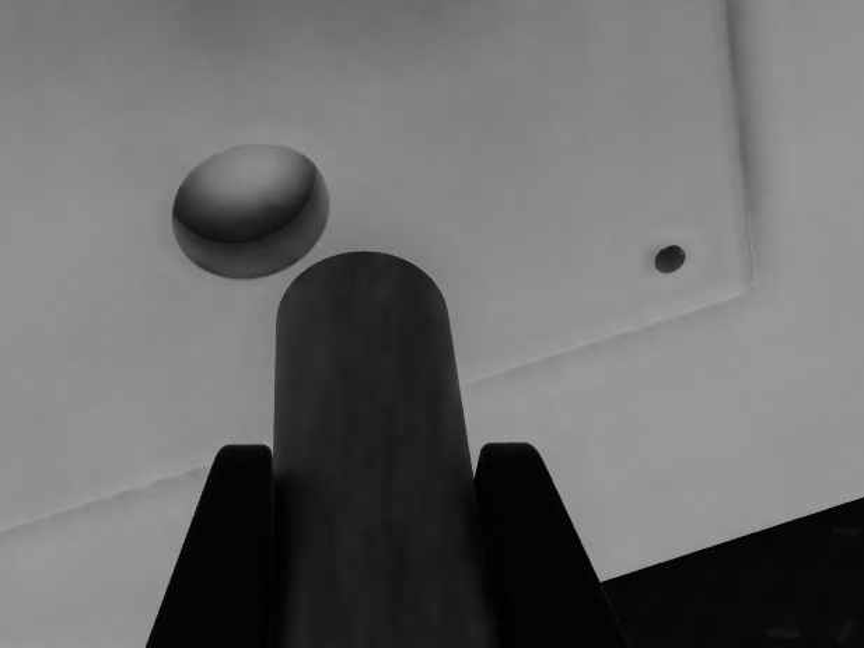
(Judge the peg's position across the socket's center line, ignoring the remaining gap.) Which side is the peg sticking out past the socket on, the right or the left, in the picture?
right
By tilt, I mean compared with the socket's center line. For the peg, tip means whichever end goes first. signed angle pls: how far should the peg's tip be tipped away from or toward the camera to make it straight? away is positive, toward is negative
-5°
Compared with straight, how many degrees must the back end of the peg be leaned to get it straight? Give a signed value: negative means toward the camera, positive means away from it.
+5°
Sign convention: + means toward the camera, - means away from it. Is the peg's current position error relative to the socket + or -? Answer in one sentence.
The error is +.
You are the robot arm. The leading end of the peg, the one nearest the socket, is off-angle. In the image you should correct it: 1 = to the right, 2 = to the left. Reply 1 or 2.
2
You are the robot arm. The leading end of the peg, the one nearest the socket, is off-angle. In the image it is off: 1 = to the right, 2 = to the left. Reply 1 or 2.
1
